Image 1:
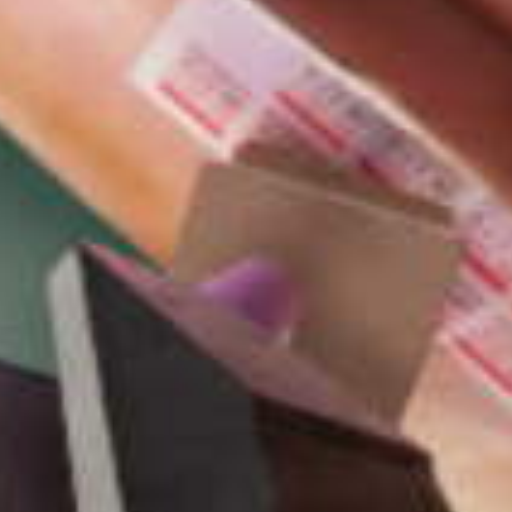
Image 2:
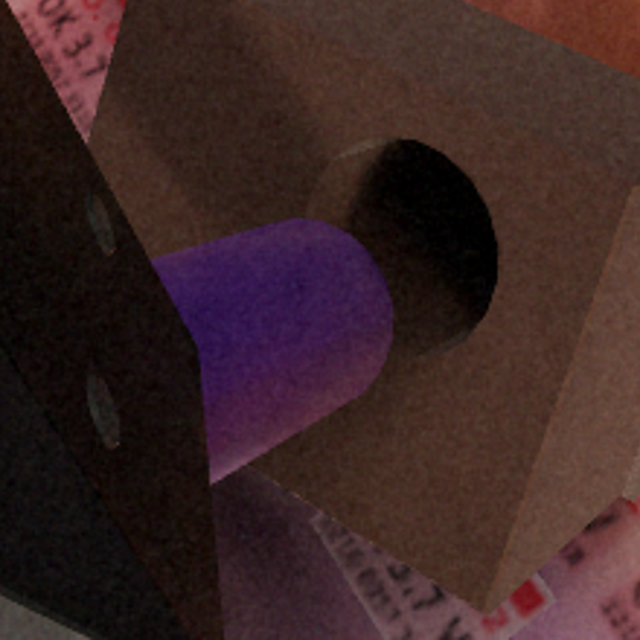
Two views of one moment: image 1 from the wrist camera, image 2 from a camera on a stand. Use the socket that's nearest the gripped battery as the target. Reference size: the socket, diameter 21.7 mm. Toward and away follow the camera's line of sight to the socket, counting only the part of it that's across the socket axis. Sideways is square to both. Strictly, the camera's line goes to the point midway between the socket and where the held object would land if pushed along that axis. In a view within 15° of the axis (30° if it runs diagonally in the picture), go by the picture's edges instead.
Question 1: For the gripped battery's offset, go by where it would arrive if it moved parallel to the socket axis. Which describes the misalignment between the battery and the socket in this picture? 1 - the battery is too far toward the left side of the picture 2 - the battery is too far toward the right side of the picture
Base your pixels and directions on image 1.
2

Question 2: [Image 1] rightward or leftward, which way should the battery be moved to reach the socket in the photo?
leftward

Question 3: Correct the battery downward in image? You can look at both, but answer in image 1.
Yes

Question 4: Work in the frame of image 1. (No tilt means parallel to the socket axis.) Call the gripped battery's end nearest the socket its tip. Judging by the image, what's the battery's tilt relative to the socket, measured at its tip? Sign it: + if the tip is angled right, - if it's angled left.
9°

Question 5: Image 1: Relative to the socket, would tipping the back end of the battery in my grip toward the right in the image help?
Yes

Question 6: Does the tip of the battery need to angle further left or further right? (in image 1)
Further left

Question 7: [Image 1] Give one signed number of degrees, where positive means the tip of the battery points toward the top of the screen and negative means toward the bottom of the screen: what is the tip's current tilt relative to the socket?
5

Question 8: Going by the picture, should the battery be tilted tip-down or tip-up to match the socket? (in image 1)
tip-down
